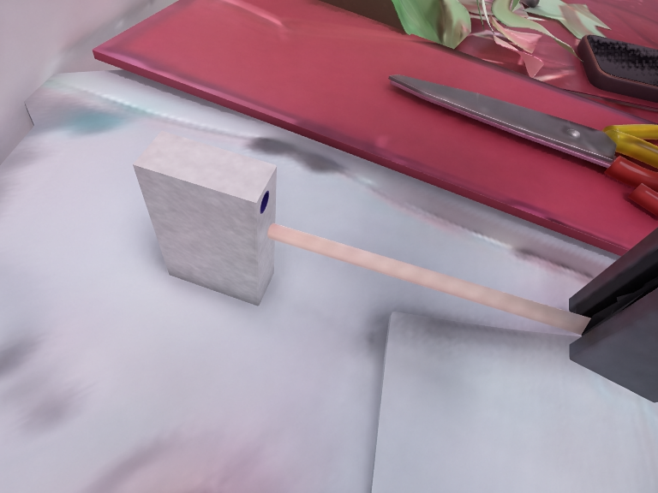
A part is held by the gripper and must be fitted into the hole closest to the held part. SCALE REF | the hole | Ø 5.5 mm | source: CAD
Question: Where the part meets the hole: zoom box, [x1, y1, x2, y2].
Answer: [230, 140, 400, 310]
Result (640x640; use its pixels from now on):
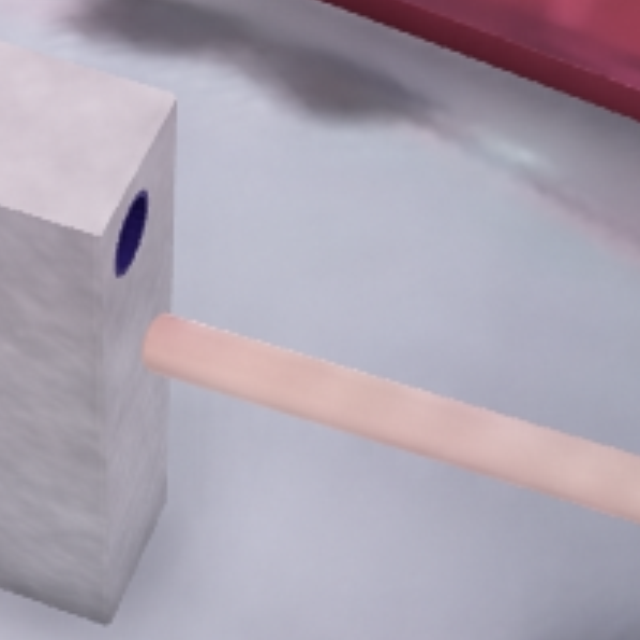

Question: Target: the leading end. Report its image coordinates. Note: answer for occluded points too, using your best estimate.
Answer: (152, 340)

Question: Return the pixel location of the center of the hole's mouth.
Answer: (131, 233)

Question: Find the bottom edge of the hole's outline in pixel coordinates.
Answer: (120, 270)

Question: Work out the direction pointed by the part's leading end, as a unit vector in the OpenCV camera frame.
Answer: [-0.93, -0.28, 0.22]

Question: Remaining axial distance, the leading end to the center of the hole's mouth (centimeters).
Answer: 0.51 cm

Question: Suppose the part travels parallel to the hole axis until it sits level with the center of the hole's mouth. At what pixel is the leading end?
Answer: (82, 318)

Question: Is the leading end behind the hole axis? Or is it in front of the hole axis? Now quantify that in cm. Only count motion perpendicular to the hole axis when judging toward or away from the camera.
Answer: 0.62 cm in front

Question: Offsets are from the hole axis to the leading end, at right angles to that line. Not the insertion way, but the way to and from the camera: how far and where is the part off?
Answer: 6.2 mm too close to the camera

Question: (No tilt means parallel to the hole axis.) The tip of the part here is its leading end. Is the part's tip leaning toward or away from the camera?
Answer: It's leaning away from the camera.

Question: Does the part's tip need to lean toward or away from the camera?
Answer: It needs to lean toward the camera.
